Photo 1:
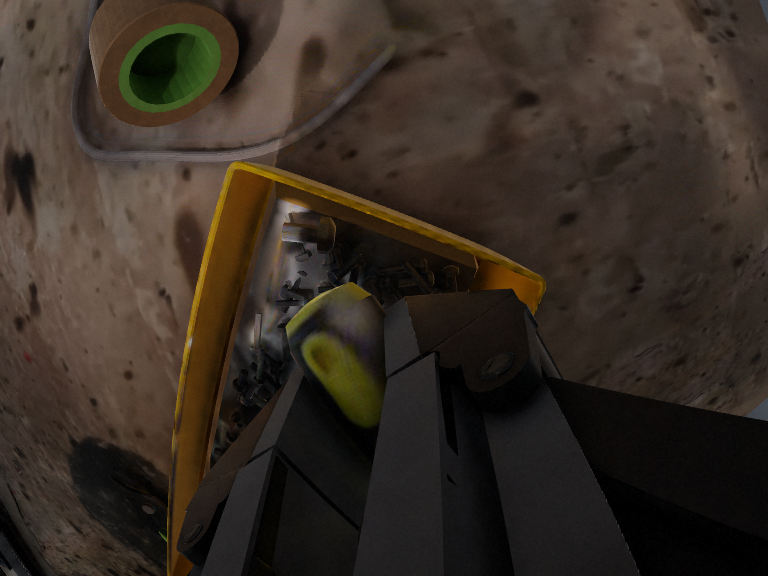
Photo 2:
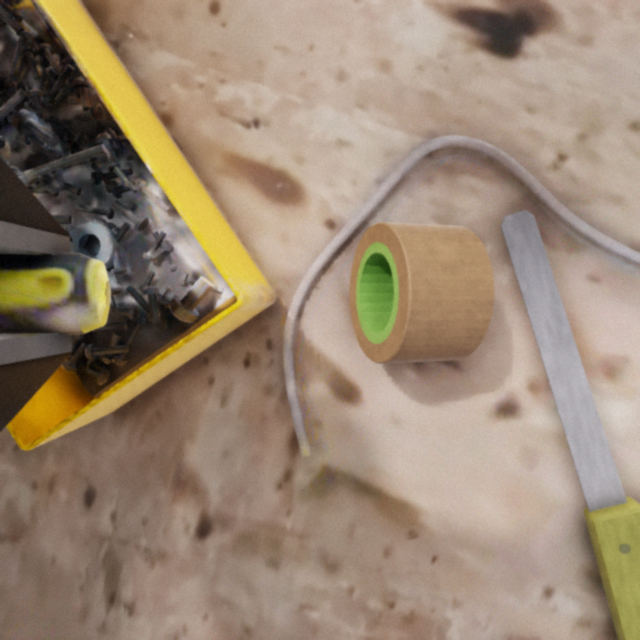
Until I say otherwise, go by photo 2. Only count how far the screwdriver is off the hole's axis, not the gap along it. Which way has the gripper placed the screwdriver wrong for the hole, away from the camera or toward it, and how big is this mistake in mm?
Away from the camera, 13.9 mm.
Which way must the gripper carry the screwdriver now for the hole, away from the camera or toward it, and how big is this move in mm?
Toward the camera, 13.9 mm.
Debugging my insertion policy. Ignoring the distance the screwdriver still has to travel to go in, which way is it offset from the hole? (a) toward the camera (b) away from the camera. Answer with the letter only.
b
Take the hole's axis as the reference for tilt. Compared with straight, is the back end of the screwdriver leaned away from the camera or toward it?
Away from the camera
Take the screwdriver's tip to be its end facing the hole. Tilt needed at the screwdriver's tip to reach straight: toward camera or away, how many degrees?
Away, 7°
